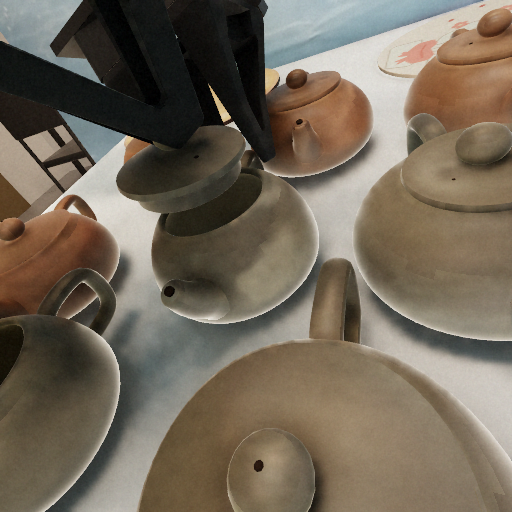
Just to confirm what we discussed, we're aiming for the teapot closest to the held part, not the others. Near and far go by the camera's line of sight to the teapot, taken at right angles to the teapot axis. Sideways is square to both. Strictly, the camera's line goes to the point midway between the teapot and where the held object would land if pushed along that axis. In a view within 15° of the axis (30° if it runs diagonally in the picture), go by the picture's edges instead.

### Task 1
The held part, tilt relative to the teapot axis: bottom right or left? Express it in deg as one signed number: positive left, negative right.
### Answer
+5

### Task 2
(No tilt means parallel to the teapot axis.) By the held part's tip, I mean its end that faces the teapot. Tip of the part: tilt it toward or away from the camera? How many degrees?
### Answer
Toward, 4°

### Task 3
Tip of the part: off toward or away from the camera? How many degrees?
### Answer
Away, 4°

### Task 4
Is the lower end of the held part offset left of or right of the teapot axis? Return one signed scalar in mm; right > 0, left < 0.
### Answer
-4.2

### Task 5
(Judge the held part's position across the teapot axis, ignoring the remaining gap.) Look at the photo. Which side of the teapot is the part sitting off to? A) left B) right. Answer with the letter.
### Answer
A
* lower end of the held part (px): [189, 180]
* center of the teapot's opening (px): [211, 199]
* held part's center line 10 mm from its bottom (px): [180, 158]
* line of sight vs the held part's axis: 64°
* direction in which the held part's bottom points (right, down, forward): [0.24, 0.71, 0.66]
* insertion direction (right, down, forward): [0.34, 0.71, 0.62]
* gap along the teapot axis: 11.4 mm
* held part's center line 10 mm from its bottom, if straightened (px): [177, 158]
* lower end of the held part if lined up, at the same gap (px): [199, 176]
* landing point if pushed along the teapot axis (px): [202, 203]
